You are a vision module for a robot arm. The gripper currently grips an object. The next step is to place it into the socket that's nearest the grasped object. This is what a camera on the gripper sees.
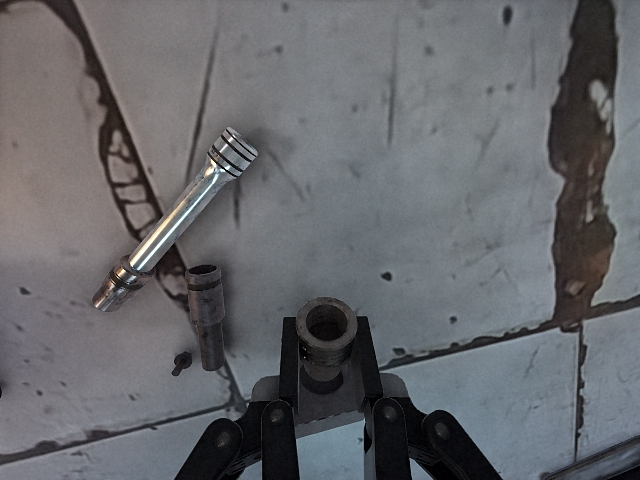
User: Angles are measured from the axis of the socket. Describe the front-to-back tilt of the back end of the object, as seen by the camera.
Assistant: Leaning away from the camera
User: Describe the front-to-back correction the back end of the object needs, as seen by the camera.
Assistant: Leaning toward the camera
